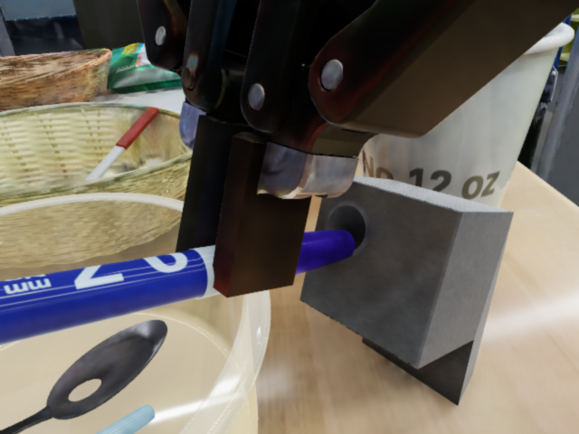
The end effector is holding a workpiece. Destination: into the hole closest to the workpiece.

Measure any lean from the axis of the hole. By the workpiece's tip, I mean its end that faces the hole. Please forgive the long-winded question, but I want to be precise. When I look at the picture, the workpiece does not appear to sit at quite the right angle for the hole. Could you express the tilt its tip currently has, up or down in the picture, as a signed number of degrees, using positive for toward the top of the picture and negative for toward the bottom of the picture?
+4°
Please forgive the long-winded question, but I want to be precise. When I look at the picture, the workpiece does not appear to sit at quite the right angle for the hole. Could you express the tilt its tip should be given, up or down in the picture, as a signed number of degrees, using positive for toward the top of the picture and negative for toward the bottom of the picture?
-4°
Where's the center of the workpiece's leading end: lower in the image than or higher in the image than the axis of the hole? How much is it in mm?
Lower, 5.1 mm
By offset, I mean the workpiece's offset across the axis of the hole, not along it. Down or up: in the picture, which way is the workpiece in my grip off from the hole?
down
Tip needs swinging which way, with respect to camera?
Away from the camera.
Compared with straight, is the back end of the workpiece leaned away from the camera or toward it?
Away from the camera
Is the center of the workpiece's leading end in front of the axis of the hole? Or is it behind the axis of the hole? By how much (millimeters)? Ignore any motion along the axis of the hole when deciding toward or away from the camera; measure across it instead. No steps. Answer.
In front, 2.3 mm
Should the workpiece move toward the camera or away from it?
away
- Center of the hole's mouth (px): (346, 228)
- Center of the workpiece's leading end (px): (343, 244)
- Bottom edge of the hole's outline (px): (347, 251)
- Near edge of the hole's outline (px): (365, 226)
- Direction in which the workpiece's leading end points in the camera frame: [0.72, -0.08, 0.69]
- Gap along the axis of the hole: 5.1 mm
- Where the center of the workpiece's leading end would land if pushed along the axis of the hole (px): (352, 243)
